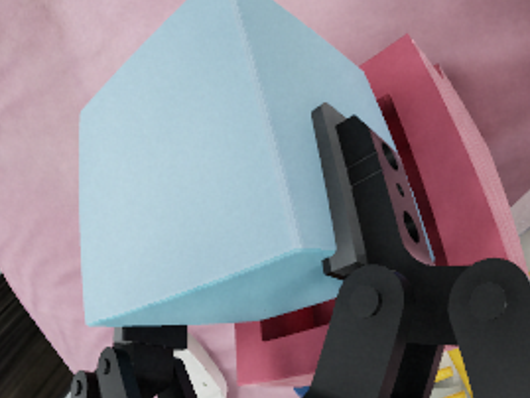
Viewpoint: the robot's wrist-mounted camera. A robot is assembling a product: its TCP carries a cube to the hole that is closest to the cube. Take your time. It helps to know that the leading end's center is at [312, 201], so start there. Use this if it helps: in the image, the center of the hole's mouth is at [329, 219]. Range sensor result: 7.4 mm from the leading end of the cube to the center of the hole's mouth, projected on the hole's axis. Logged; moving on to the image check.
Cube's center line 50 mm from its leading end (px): [207, 171]
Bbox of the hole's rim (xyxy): [249, 92, 452, 342]
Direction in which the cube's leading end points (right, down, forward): [0.70, 0.23, 0.67]
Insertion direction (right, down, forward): [0.73, 0.39, 0.56]
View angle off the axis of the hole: 39.5°
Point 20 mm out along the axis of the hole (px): [294, 202]
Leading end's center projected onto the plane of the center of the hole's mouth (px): [324, 207]
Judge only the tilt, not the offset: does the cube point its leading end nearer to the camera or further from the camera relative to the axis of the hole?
Further
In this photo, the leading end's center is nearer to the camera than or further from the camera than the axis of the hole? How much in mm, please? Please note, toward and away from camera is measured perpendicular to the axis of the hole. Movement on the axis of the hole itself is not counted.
Further, 4.6 mm
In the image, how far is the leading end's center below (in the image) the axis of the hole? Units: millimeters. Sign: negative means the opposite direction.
-3.1
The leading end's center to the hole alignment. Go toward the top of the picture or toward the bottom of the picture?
Down
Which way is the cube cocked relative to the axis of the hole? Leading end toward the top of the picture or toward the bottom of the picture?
Up
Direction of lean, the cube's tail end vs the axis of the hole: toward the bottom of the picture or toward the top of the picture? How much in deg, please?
Down, 7.2°
